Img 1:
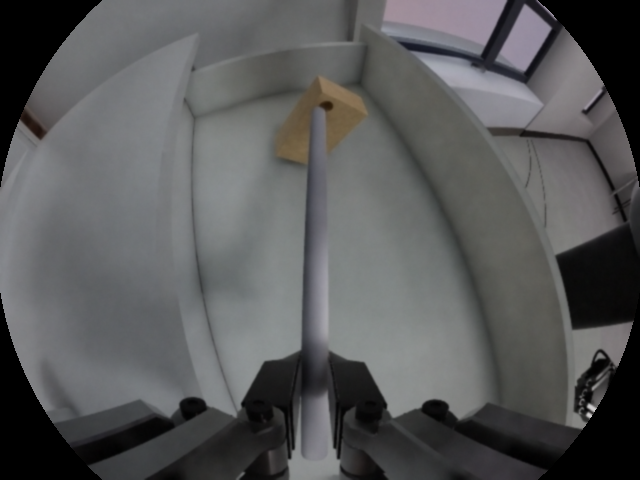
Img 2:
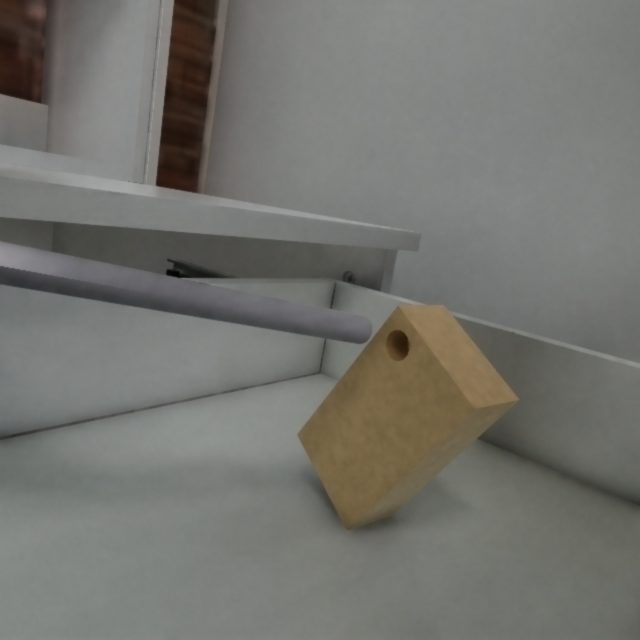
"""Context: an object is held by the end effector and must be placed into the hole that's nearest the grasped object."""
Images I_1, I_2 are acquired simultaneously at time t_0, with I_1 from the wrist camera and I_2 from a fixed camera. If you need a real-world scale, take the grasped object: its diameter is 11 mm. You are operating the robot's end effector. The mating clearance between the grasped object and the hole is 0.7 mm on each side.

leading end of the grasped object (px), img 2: (364,330)
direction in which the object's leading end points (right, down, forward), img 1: [0.00, -0.90, 0.44]
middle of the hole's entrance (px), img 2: (397,345)
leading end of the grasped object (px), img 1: (318,111)
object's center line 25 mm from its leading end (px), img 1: (317,128)
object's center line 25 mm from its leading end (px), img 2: (313,321)

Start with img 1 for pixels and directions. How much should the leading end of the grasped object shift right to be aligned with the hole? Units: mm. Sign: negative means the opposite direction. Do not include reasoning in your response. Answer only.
7.2

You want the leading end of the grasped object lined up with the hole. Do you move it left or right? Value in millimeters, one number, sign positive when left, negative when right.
-7.2
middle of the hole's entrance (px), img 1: (326,106)

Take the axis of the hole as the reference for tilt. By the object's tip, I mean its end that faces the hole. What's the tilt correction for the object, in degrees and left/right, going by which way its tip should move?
5.8° left

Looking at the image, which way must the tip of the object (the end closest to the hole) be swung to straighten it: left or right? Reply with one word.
left
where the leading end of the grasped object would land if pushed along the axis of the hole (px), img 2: (384,330)
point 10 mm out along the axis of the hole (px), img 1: (327,113)
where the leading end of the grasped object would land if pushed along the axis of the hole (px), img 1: (316,103)

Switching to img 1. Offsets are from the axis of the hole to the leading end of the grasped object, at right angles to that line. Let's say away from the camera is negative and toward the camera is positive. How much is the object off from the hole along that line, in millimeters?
+5.5 mm

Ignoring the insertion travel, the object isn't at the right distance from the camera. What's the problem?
It's too close to the camera.

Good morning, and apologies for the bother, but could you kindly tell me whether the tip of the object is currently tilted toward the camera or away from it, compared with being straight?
Away

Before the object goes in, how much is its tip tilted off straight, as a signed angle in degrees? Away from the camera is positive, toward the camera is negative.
+9.0°
